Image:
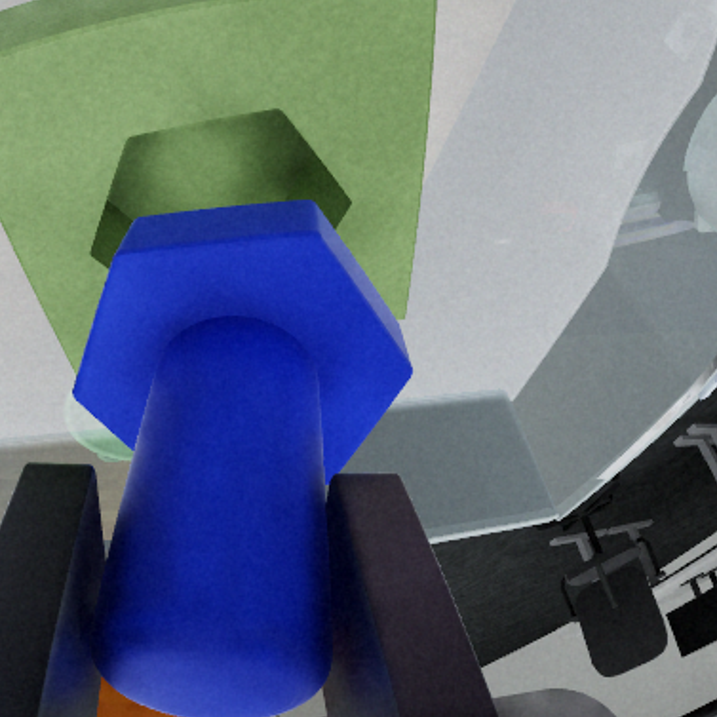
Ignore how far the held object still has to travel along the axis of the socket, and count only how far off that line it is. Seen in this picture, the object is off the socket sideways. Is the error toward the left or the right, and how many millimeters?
Toward the left, 1 mm

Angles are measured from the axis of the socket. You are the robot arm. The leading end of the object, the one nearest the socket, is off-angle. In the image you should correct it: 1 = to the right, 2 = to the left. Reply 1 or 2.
2

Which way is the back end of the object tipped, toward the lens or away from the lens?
Toward the lens

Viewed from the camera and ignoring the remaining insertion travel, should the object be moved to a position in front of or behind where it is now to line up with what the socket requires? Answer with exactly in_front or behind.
behind

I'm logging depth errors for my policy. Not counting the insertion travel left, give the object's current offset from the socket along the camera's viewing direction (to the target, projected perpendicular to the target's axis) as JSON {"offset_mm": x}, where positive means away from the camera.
{"offset_mm": -3}

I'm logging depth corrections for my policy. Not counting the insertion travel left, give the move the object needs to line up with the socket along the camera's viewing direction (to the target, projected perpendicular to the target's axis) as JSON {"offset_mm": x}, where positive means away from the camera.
{"offset_mm": 3}
